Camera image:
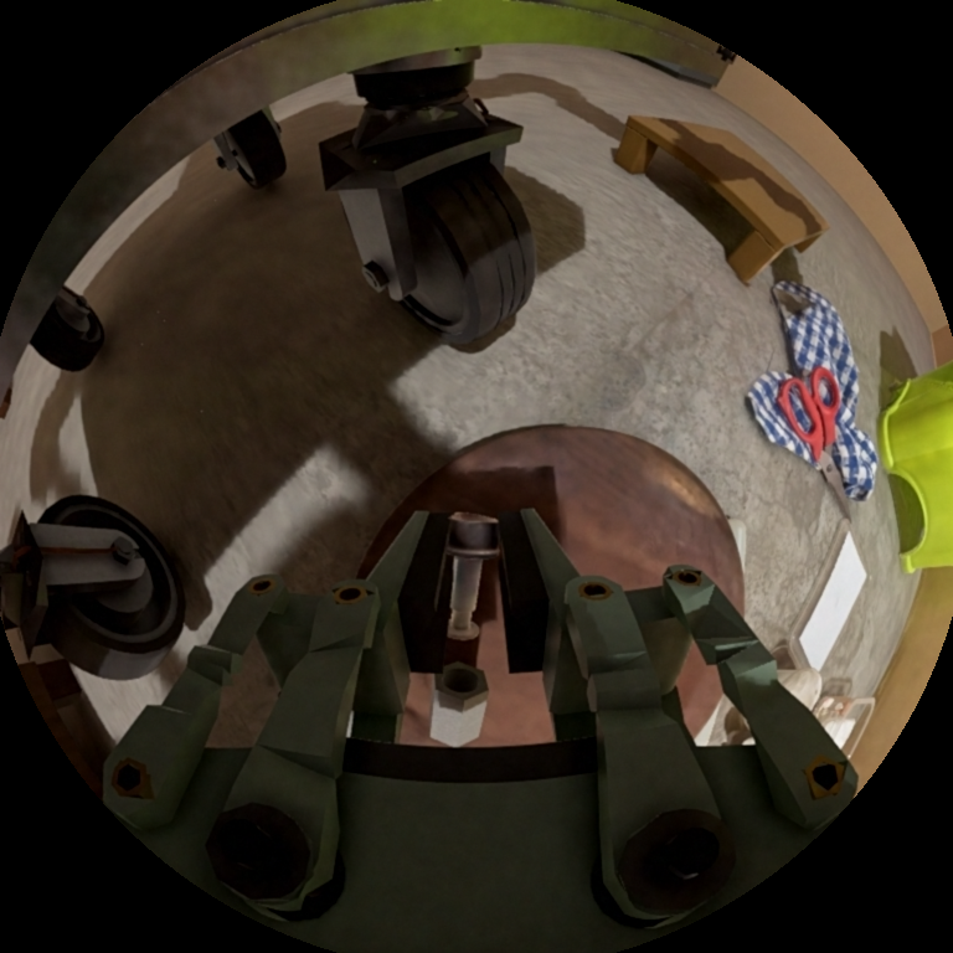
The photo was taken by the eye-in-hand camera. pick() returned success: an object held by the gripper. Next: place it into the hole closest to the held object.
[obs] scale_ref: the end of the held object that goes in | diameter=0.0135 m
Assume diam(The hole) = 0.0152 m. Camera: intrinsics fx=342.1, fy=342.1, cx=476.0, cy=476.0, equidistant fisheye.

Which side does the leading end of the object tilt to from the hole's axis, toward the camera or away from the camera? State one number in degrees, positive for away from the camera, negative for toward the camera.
-6
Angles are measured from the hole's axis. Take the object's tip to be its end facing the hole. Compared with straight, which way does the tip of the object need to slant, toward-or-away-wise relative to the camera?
Away from the camera
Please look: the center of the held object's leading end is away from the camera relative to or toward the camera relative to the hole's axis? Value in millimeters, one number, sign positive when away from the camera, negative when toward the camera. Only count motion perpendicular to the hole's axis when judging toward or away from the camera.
-4.5
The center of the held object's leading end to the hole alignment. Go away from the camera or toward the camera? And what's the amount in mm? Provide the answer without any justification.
Away, 4.5 mm
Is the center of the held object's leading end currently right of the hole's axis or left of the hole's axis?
Left
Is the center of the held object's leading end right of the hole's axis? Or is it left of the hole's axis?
Left
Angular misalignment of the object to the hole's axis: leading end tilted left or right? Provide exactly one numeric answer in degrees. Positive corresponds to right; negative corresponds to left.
1
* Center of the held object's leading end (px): [459, 631]
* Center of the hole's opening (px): [460, 680]
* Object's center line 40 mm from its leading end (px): [472, 524]
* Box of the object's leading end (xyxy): [440, 623, 478, 641]
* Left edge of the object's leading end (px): [440, 629]
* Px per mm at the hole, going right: 2.5
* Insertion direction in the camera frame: [-0.13, 0.98, 0.15]
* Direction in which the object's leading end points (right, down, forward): [-0.12, 0.99, 0.05]
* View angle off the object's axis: 61 degrees
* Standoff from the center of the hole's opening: 28.0 mm
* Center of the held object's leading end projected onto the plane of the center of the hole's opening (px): [452, 686]
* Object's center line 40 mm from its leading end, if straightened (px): [474, 527]
